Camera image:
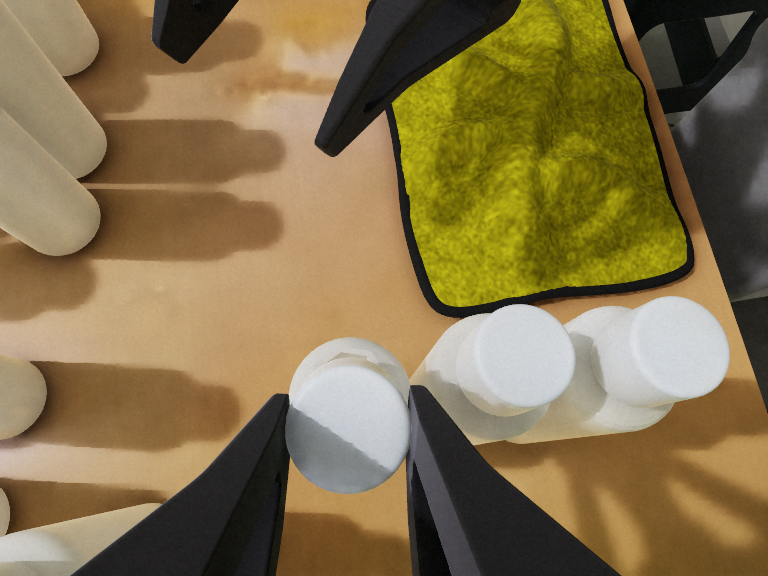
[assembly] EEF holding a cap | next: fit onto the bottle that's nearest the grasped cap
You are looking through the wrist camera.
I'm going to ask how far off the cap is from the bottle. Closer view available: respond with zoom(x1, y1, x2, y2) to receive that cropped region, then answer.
zoom(270, 320, 480, 530)
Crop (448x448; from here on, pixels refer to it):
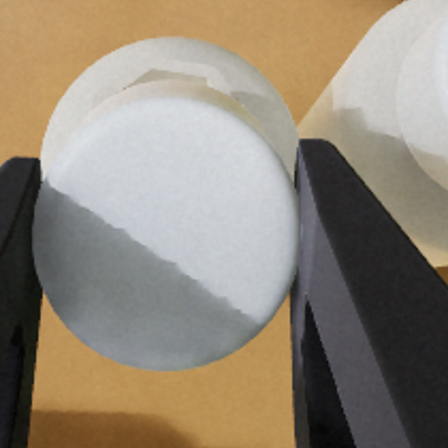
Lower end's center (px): (169, 195)
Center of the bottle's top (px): (169, 141)
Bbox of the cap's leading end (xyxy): [54, 79, 284, 311]

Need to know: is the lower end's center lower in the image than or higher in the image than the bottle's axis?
Lower

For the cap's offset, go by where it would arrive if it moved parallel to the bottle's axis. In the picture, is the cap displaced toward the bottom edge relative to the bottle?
Yes

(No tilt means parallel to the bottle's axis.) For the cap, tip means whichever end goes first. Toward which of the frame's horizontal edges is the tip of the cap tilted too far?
Toward the top edge

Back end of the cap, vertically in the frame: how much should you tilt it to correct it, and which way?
13°, up
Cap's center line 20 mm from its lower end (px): (168, 229)
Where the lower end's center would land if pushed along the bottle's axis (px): (170, 197)
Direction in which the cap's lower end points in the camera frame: [-0.05, 0.06, 1.00]
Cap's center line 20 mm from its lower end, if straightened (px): (167, 181)
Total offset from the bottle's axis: 6.2 mm
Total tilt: 13°
